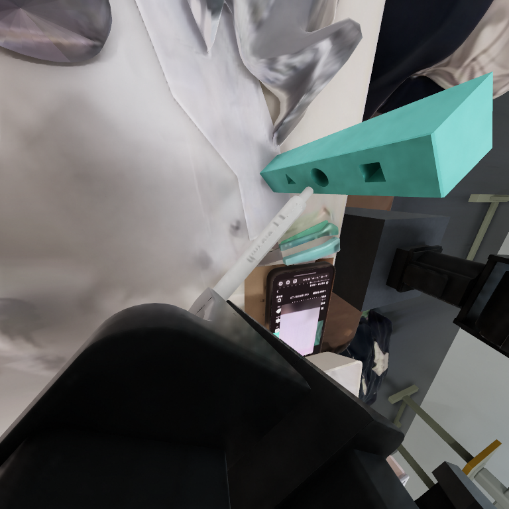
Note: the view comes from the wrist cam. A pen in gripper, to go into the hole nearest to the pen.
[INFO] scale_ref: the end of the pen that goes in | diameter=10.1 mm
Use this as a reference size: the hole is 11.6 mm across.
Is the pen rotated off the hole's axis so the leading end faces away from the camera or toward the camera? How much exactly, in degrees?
away, 1 deg
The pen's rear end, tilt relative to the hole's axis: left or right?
right
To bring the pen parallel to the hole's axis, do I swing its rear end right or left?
left
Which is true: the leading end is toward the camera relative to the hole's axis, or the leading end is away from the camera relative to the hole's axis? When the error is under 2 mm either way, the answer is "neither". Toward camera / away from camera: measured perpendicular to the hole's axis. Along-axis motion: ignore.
away
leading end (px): (310, 189)
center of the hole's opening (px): (319, 177)
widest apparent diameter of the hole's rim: 23 px
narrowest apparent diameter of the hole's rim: 13 px
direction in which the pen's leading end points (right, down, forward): [0.65, -0.76, 0.01]
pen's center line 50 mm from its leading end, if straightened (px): (248, 252)
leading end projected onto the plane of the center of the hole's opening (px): (314, 184)
